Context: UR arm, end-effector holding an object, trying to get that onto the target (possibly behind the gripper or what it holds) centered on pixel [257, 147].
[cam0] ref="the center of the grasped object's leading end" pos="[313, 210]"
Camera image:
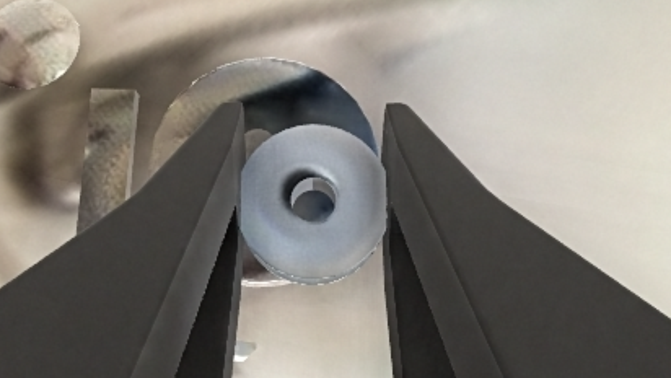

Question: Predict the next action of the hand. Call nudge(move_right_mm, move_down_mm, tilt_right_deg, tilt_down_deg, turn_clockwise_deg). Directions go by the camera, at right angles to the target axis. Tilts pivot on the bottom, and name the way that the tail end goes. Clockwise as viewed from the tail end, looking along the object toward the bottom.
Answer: nudge(-8.5, -9.7, -1, 0, 0)
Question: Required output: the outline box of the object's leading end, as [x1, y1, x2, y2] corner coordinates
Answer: [240, 140, 385, 284]
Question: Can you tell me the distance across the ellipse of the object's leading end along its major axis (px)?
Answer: 146
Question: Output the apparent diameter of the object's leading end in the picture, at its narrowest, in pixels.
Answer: 144
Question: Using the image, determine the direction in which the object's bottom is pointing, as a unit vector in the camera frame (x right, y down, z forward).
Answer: [-0.06, 0.32, 0.95]
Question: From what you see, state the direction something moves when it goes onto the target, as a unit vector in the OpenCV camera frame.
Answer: [-0.04, 0.32, 0.95]
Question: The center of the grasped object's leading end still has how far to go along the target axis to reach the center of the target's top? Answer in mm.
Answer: 2 mm
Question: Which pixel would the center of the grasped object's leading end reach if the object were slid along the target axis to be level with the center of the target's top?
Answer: [313, 212]
